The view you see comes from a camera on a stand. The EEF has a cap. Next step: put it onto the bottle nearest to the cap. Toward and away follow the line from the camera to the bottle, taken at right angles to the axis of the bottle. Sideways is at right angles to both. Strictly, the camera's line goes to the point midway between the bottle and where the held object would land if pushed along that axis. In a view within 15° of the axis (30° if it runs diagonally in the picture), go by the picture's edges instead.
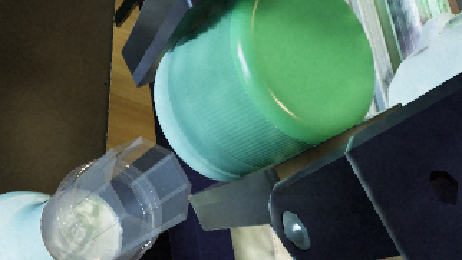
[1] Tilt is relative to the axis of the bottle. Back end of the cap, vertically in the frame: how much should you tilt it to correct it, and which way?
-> 4.6°, up
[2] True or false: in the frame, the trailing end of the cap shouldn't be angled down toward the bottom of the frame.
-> True
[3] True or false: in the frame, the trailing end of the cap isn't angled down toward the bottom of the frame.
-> False
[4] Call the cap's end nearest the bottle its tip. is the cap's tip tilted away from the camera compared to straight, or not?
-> yes
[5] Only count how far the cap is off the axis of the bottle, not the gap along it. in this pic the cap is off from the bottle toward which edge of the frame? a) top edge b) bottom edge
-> a
